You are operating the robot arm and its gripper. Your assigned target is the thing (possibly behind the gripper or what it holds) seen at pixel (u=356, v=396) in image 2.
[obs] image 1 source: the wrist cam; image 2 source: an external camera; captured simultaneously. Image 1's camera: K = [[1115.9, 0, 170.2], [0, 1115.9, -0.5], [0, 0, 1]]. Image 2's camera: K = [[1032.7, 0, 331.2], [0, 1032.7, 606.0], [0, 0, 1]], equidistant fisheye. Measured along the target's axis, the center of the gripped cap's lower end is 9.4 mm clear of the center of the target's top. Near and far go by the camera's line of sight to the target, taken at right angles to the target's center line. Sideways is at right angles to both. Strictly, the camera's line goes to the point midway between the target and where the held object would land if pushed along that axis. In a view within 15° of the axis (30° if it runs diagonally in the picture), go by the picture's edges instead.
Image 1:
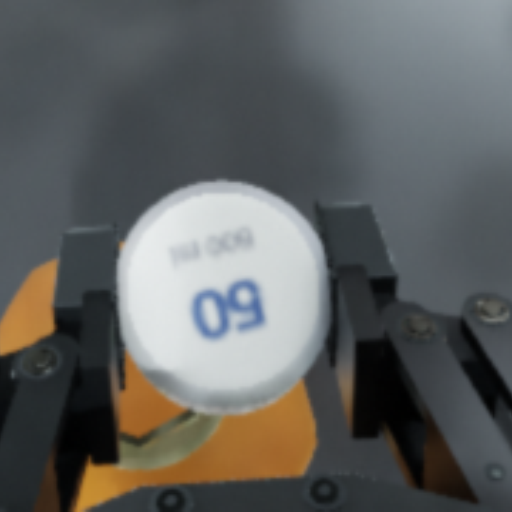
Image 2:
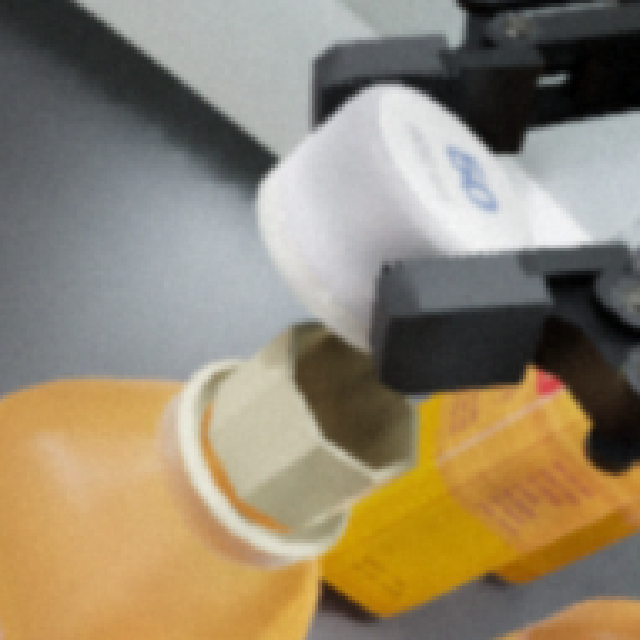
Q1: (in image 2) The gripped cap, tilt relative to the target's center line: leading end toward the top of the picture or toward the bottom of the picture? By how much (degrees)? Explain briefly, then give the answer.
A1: Leading end at [349, 259]
20 mm back along its center line: [454, 176]
If it were straight, that would be at [455, 177]
The difference has a component of 1.6 px toward the top of the picture
At about 7.8 px/mm, that's 1.6 / 7.8 = 0.2 mm
Its tail end leans asin(0.2 / 20) = 1° that way, so its leading end points toward the bottom of the picture
Final answer: 1° down

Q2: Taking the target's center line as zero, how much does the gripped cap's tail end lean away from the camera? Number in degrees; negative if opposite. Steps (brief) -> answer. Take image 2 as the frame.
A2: If it were straight, the gripped cap would be seen about 60° from end-on
It's seen about 60° from end-on
Its tail end leans 60 - 60 = 0°
Final answer: 0

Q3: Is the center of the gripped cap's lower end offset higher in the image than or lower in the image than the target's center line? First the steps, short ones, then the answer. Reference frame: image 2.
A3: Leading end at [349, 259], target at [356, 396]
Gap along the axis ≈ 9.4 mm
Pushed straight on, it lands at [304, 295]
Its miss has a component of 111.7 px toward the top of the picture
Scale that way ≈ 7.08 px/mm
Offset = 111.7 / 7.08 = 15.8 mm
Final answer: higher
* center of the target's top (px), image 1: [132, 360]
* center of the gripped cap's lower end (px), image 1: [222, 308]
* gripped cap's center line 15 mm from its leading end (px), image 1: [222, 293]
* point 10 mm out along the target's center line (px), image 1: [128, 355]
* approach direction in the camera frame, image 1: [0.04, 0.39, 0.92]
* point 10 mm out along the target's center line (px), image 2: [406, 361]
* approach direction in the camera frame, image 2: [-0.66, 0.34, 0.67]
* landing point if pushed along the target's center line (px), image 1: [222, 315]
